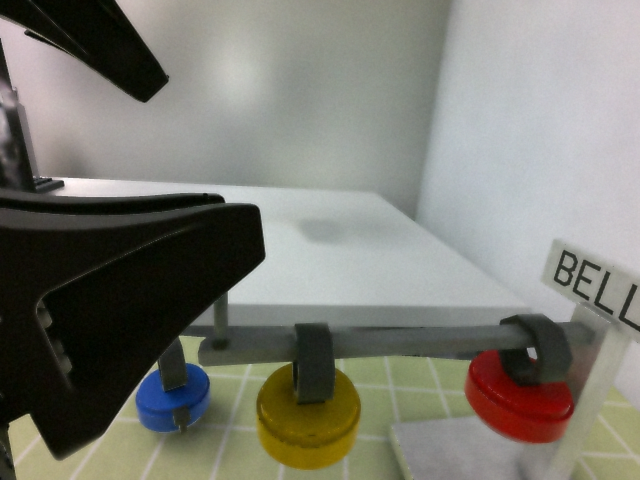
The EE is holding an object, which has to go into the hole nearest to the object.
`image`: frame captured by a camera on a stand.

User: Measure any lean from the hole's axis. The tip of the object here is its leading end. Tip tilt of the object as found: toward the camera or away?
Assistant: As found, the tip is tilted 4.6° toward the camera.

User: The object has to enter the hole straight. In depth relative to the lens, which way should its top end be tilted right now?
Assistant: Toward the lens

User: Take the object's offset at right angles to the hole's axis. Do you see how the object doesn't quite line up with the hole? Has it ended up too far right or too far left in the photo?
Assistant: It's ended up too far right.

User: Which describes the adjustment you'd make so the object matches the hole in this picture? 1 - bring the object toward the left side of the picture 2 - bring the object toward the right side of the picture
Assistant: 1

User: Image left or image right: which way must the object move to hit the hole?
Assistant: Image left
